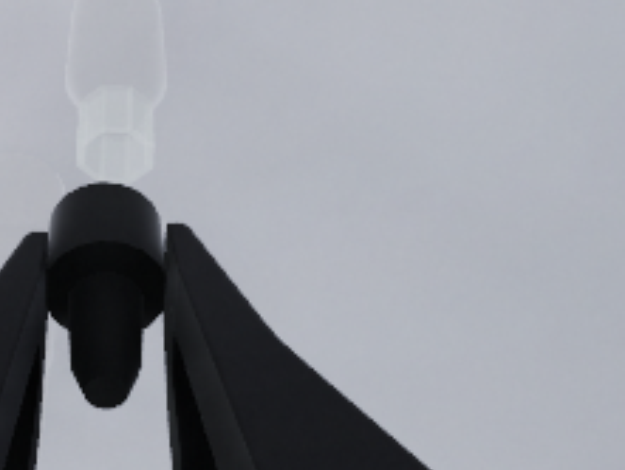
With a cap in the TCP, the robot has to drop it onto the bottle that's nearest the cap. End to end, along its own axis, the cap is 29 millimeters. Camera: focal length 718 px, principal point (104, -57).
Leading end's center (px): (104, 228)
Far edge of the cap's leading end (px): (104, 274)
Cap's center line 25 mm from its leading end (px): (103, 363)
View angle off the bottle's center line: 45°
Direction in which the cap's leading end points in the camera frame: [0.01, -0.32, 0.95]
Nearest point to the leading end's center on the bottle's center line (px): (114, 203)
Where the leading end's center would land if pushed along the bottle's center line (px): (106, 180)
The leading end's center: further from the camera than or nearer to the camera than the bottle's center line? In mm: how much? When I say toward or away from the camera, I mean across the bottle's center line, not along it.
Further, 6 mm
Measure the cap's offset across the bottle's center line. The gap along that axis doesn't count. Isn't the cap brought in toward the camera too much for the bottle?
No
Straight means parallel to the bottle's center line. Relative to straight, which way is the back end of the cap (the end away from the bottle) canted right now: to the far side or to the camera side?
Camera side
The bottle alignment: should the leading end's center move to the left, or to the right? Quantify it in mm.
Right, 1 mm
